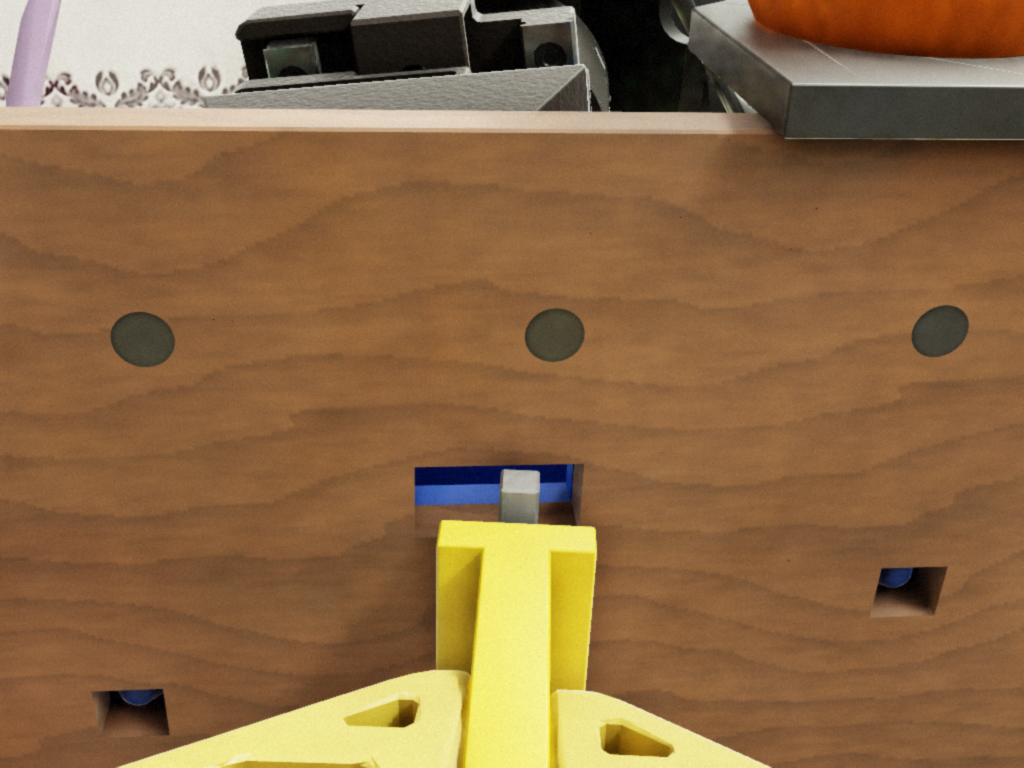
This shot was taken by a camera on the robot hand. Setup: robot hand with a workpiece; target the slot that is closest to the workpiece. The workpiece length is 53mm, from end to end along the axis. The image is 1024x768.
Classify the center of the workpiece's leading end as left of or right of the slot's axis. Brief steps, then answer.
Leading end at (517,531), slot at (498,500)
Gap along the axis ≈ 3.6 mm
Pushed straight in, it lands at (514,512)
Its miss has a component of 14.2 px right
Scale that way ≈ 9.26 px/mm
Offset = 14.2 / 9.26 = 1.5 mm
Answer: right
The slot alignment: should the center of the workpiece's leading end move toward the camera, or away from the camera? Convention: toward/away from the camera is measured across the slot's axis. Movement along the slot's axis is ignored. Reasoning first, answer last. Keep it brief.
Leading end at (517,531), slot at (498,500)
Gap along the axis ≈ 3.6 mm
Pushed straight in, it lands at (514,512)
Its miss has a component of 13.6 px away from the camera
Scale that way ≈ 7.52 px/mm
Offset = 13.6 / 7.52 = 1.8 mm
Answer: toward
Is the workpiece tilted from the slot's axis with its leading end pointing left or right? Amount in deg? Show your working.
Leading end at (517,531)
30 mm back along its center line: (507,745)
If it were straight, that would be at (552,748)
The difference has a component of 43.8 px left
At about 11.95 px/mm, that's 43.8 / 11.95 = 3.7 mm
Its rear end leans asin(3.7 / 30) = 7° that way, so its leading end points right
Answer: 7° right
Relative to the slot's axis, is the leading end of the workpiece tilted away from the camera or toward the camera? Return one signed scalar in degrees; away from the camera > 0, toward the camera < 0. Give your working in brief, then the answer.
If it were straight, the workpiece would be seen about 37° from end-on
It's seen about 36° from end-on
Its rear end leans 37 - 36 = 1° toward the camera, so its leading end points away from the camera
Answer: +1
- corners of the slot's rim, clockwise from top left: (415,468), (583,464), (578,531), (415,536)
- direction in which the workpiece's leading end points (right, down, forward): [0.03, -0.49, 0.87]
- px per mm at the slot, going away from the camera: 7.6
